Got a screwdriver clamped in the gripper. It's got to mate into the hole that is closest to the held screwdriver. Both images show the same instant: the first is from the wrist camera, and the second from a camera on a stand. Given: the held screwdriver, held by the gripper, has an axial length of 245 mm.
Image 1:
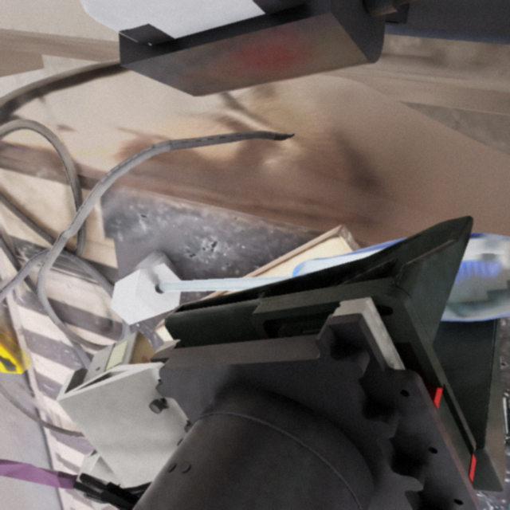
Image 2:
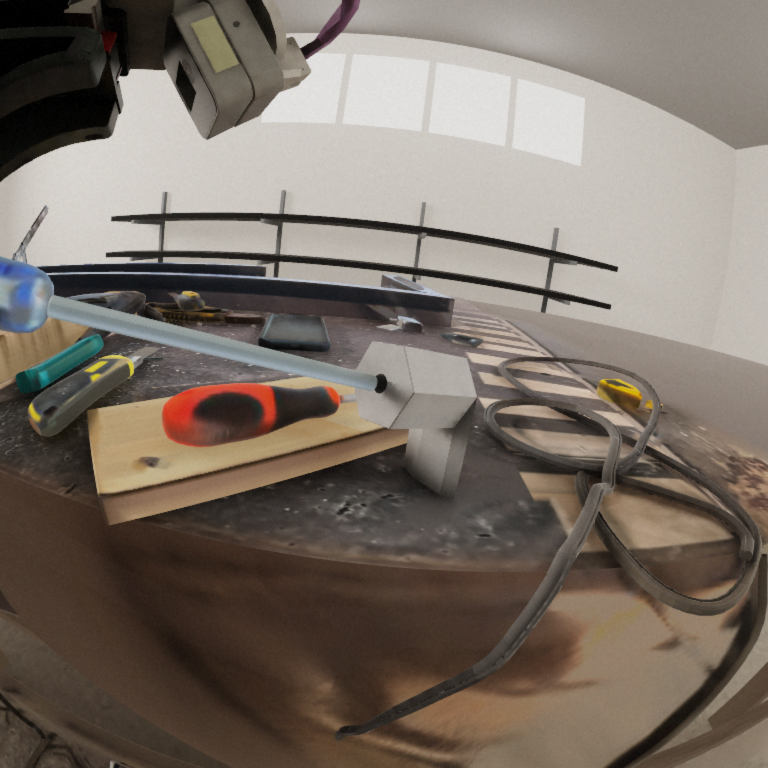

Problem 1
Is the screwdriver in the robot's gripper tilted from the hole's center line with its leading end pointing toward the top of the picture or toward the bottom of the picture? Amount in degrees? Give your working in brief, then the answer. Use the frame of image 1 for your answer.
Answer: Leading end at [162, 286]
50 mm back along its center line: [202, 285]
If it were straight, that would be at [199, 269]
The difference has a component of 15.3 px toward the bottom of the picture
At about 1.52 px/mm, that's 15.3 / 1.52 = 10.1 mm
Its back end leans asin(10.1 / 50) = 12° that way, so its leading end points toward the top of the picture
Answer: up, 12°
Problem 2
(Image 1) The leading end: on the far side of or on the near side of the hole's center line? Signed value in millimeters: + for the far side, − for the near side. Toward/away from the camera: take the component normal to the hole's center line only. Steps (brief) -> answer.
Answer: Image 1: leading end at [162, 286], hole at [160, 288]
Image 2: leading end at [374, 383], hole at [380, 383]
Let g be the gap along the axis, d the offset away from image 1's camera, and s the offset downward in image 1
s ≈ -0.2 mm
In image 1 it looks 1.9 mm out along the axis: 0.52 g + 0.86 d = 1.9
In image 2 it looks 2.4 mm out along the axis: 0.74 g + 0.33 d + 0.59 s = 2.4
Solving: g = 3.3 mm, d = 0.2 mm
Answer: +0.2
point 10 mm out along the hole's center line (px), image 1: [166, 285]
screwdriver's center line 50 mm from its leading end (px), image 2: [263, 356]
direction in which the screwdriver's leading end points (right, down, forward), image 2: [0.81, 0.20, 0.55]
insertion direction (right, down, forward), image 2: [0.73, 0.07, 0.68]
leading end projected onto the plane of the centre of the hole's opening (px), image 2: [380, 384]
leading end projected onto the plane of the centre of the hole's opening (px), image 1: [160, 287]
